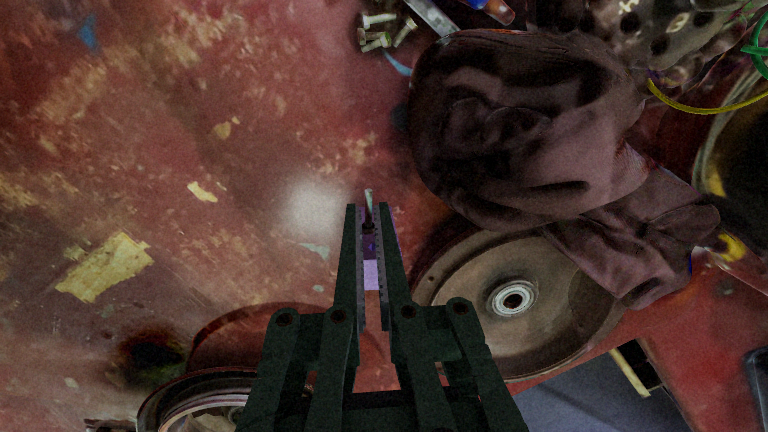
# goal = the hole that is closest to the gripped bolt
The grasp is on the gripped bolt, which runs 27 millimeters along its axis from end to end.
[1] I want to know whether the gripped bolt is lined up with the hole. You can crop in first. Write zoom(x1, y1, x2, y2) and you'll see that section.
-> zoom(290, 160, 420, 290)
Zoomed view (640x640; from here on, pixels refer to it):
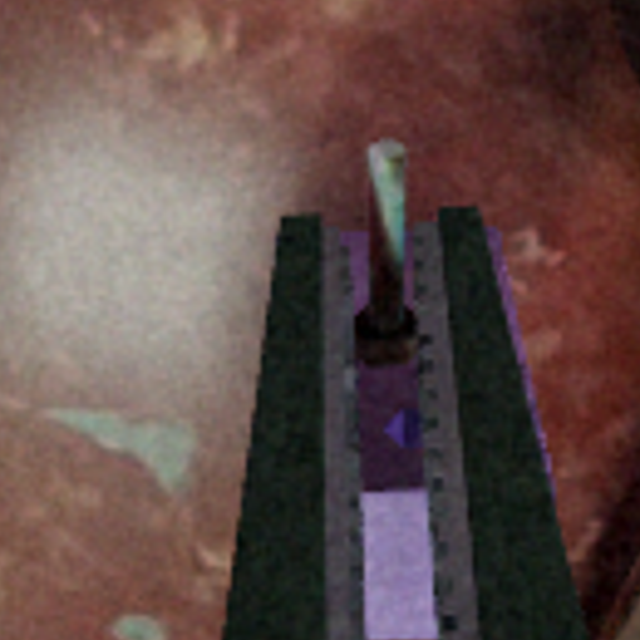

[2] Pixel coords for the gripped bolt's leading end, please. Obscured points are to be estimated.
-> [385, 348]

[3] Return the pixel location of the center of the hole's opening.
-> [424, 427]

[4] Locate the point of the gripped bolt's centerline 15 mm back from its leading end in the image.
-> [382, 240]

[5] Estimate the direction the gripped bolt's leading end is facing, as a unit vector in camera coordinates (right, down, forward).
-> [0.00, 0.84, 0.55]

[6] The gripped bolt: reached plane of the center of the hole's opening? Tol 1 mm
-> No

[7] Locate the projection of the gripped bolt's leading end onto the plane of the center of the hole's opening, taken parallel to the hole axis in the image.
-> [388, 455]

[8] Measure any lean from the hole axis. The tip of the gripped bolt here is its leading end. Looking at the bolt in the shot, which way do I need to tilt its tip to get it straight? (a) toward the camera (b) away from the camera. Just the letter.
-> a

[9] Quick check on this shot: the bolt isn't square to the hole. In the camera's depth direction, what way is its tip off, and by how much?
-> Away from the camera, 5°

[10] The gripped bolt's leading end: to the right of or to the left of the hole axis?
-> Left

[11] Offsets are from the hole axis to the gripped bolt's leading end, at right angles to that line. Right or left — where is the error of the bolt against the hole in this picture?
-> Left

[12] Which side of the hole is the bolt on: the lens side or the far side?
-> the lens side
